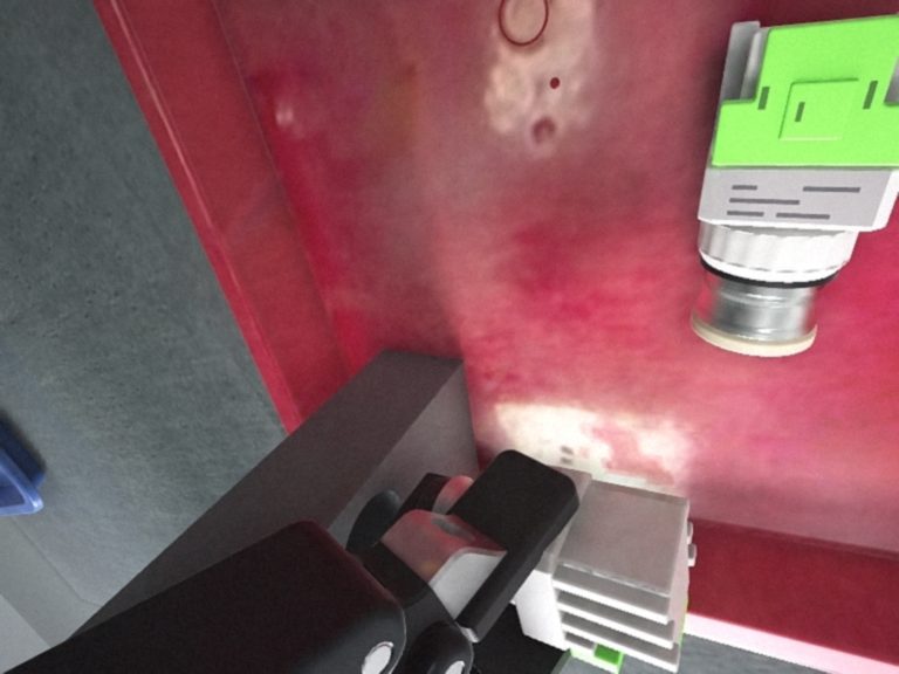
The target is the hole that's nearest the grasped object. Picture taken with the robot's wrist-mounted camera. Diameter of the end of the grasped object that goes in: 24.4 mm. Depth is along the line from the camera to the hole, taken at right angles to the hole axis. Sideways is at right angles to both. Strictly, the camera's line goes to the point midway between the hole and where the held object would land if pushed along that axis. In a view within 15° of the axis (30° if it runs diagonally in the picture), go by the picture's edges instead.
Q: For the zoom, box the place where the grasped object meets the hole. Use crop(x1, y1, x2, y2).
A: crop(230, 204, 700, 674)
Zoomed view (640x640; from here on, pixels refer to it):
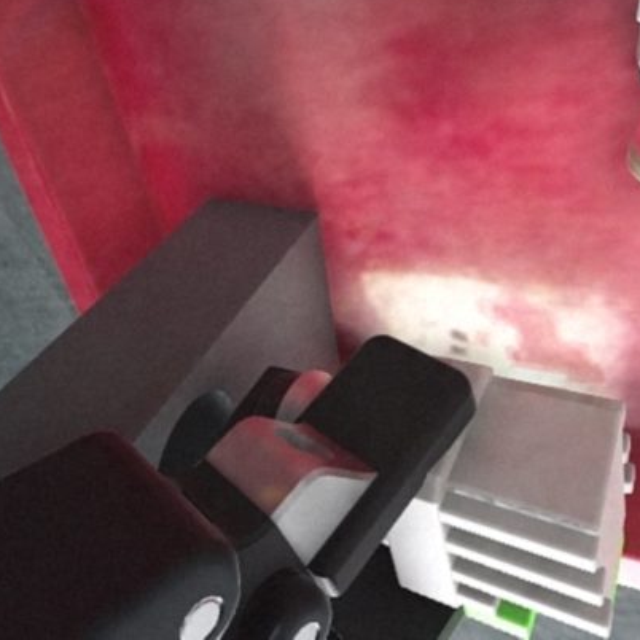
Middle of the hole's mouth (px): (198, 458)
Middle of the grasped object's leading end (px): (248, 415)
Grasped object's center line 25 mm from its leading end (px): (352, 445)
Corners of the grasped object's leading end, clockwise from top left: (268, 361), (280, 399), (227, 473), (212, 433)
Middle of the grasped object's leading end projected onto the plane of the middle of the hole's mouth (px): (220, 406)

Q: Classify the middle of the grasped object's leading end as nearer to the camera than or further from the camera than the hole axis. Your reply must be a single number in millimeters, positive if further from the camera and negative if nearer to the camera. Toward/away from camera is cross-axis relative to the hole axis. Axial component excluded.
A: 1.7

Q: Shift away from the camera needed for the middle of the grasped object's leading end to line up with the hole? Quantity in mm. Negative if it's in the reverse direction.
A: -1.7

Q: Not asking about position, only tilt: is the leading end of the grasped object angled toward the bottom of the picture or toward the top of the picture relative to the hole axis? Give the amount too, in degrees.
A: 1° down

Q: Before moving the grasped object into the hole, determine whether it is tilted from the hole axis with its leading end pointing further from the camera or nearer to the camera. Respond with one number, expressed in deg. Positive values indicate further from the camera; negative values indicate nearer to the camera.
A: 7
